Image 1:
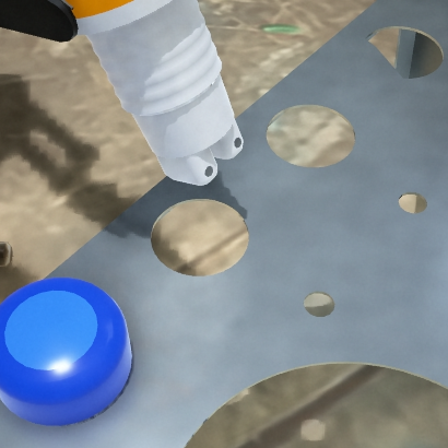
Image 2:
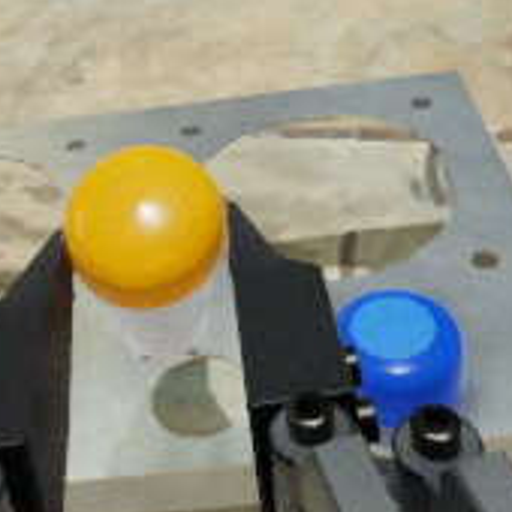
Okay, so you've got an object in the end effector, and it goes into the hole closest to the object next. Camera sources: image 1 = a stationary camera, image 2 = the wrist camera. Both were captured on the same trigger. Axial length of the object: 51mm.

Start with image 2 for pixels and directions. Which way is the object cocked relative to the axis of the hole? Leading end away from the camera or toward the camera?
Away
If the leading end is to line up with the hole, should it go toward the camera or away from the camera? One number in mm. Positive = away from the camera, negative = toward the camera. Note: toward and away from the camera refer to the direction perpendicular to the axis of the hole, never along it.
0.3
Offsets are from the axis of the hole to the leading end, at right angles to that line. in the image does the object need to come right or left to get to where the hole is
right
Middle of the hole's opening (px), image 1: [199, 236]
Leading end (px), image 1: [207, 165]
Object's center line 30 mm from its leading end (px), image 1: [148, 33]
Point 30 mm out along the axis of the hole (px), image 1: [196, 137]
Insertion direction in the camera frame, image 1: [0.02, 0.59, 0.81]
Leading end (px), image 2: [168, 331]
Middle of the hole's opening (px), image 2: [201, 394]
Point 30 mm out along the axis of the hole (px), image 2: [180, 280]
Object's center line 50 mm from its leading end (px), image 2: [140, 205]
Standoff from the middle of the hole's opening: 18.3 mm
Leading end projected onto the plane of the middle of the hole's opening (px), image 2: [181, 400]
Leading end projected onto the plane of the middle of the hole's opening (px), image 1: [209, 222]
